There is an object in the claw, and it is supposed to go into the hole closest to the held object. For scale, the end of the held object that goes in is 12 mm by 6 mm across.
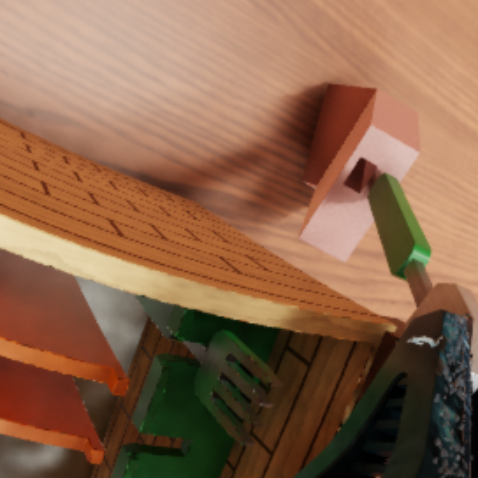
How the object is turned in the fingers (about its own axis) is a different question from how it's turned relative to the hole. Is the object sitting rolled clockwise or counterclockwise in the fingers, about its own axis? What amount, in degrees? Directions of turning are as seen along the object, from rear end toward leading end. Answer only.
0 degrees
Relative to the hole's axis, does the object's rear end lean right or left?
Right
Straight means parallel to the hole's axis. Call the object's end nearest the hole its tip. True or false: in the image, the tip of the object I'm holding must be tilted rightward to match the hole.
True
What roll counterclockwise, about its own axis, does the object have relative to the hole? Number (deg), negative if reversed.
-3
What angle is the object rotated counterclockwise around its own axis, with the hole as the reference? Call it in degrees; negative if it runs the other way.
-3
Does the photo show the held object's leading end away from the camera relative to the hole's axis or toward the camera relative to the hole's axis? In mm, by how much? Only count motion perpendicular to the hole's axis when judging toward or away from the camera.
Away, 2.1 mm
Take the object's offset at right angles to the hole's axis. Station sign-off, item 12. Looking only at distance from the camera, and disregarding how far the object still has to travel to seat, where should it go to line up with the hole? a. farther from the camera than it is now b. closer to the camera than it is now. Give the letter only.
b
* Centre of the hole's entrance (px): (360, 175)
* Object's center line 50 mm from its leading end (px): (405, 247)
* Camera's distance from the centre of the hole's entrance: 21.5 cm
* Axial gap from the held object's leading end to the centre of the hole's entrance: 2.5 mm
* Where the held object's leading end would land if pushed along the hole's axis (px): (381, 183)
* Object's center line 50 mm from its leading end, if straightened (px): (374, 255)
